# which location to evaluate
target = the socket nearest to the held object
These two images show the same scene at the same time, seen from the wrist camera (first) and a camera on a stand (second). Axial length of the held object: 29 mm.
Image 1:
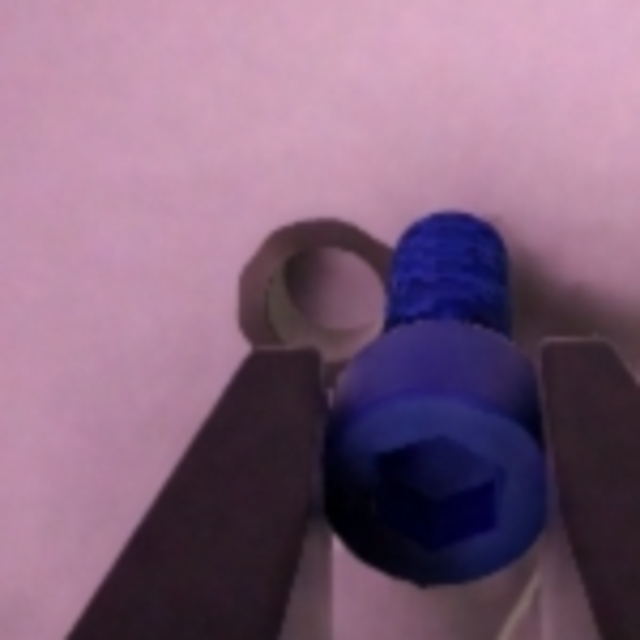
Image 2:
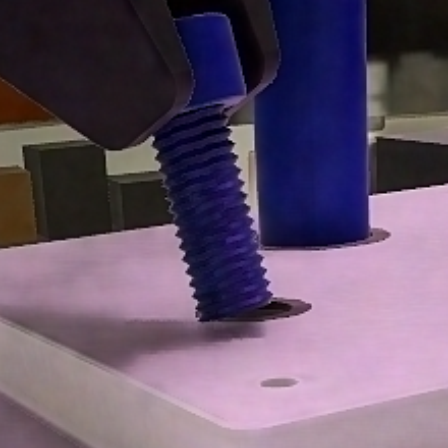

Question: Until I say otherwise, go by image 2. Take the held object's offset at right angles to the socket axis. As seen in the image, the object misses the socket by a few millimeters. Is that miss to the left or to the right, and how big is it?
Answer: To the left, 1.8 mm
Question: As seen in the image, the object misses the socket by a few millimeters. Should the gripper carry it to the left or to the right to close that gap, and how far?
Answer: To the right, 1.8 mm
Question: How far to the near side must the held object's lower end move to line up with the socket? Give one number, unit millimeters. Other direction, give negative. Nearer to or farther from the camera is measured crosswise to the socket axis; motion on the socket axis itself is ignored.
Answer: -9.8
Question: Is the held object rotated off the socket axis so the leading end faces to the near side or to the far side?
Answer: near side
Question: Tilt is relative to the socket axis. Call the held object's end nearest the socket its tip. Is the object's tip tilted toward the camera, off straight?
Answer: Yes.
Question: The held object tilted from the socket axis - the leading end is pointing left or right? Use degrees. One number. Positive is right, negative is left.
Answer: 11
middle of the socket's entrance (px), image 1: (325, 306)
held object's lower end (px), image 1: (451, 259)
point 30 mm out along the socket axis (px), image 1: (260, 448)
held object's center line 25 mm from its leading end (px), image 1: (432, 458)
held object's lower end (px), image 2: (236, 312)
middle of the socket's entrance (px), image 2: (253, 309)
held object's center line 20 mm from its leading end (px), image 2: (188, 118)
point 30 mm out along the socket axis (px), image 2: (238, 21)
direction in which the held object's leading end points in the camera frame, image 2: [0.26, 0.94, 0.22]
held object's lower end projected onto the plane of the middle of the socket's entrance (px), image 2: (237, 329)
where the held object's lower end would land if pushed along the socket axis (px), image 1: (452, 254)
